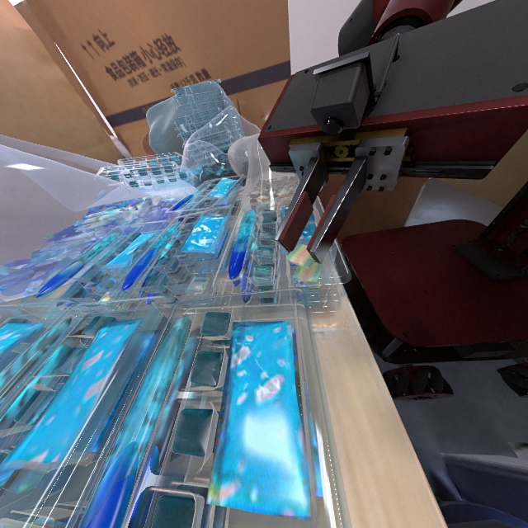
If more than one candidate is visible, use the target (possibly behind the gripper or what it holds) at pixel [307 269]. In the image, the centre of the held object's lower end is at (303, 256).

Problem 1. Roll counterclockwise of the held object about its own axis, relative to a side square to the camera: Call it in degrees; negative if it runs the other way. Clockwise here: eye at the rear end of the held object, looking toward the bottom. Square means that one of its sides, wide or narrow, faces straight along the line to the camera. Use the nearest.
-31
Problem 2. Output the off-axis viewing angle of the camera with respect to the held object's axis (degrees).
47
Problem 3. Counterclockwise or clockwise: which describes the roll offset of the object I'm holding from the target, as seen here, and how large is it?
Clockwise, 14°.
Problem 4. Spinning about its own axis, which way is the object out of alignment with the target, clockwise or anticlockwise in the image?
It's out clockwise.
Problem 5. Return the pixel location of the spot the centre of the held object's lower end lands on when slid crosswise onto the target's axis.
(307, 256)
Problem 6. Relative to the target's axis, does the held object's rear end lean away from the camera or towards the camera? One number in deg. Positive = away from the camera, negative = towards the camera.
0
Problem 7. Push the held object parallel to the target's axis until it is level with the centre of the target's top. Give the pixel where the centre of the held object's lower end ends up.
(303, 269)
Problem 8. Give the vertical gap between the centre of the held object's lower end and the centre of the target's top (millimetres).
16.0
